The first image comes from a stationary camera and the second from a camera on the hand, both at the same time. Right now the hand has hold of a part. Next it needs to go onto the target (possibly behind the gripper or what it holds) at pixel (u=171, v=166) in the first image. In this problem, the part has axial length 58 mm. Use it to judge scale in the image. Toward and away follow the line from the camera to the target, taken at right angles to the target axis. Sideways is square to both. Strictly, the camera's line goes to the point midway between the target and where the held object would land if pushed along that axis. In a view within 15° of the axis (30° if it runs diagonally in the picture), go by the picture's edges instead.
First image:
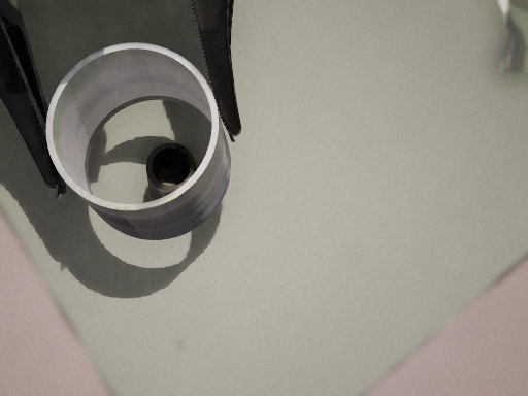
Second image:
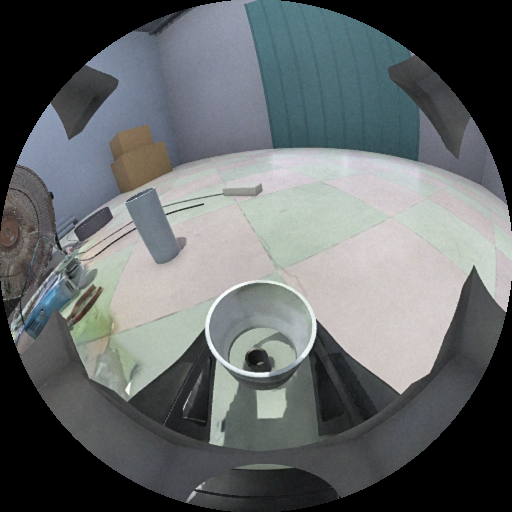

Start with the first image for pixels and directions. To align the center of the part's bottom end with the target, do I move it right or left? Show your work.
Leading end at (156, 166), target at (171, 166)
Gap along the axis ≈ 3.3 mm
Pushed straight on, it lands at (156, 168)
Its miss has a component of 14.3 px left
Scale that way ≈ 2.76 px/mm
Offset = 14.3 / 2.76 = 5.2 mm
=> Right
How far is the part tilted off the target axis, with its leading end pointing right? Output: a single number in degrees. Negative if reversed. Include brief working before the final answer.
Leading end at (156, 166)
50 mm back along its center line: (135, 131)
If it were straight, that would be at (153, 132)
The difference has a component of 17.9 px left
At about 3.16 px/mm, that's 17.9 / 3.16 = 5.7 mm
Its top leans asin(5.7 / 50) = 7° that way, so its leading end points right
=> 7
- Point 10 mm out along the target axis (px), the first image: (170, 160)
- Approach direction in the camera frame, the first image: [-0.07, 0.19, 0.98]
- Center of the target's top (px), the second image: (256, 357)
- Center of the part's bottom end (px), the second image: (262, 356)
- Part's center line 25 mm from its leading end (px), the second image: (261, 345)
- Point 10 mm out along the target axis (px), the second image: (254, 353)
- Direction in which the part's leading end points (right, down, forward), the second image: [0.05, 0.76, 0.65]
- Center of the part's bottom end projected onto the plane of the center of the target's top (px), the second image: (263, 357)
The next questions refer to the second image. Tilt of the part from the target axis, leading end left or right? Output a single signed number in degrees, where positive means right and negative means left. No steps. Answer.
-5
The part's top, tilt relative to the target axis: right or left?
Right
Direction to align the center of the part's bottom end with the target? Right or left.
Left
